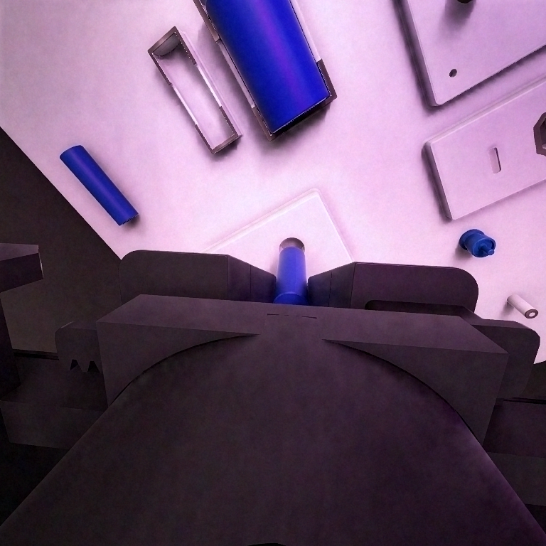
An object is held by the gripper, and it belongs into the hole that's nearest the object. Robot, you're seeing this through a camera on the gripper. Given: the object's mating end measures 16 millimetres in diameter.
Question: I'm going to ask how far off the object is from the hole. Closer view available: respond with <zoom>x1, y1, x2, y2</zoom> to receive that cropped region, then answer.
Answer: <zoom>230, 210, 340, 320</zoom>
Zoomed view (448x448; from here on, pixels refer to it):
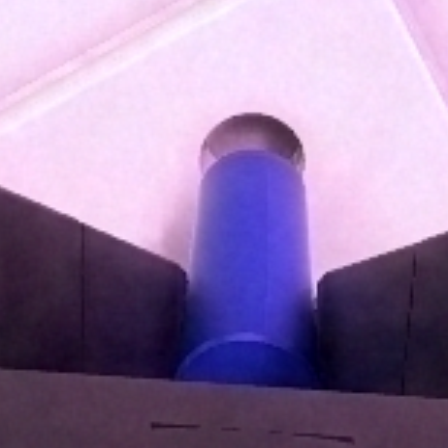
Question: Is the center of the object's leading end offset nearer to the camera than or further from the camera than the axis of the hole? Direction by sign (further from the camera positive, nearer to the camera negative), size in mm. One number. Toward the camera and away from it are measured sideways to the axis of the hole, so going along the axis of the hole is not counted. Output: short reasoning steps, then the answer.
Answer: Leading end at (252, 197), hole at (251, 162)
Gap along the axis ≈ 16.9 mm
Pushed straight in, it lands at (253, 151)
Its miss has a component of 11.0 px nearer to the camera
Scale that way ≈ 5.71 px/mm
Offset = 11.0 / 5.71 = 1.9 mm
Answer: -1.9
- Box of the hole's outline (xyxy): [199, 114, 304, 209]
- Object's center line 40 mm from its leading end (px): (246, 349)
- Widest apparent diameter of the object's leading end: 109 px
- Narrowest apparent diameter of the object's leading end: 96 px
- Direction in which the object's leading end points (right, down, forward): [0.07, -0.49, 0.87]
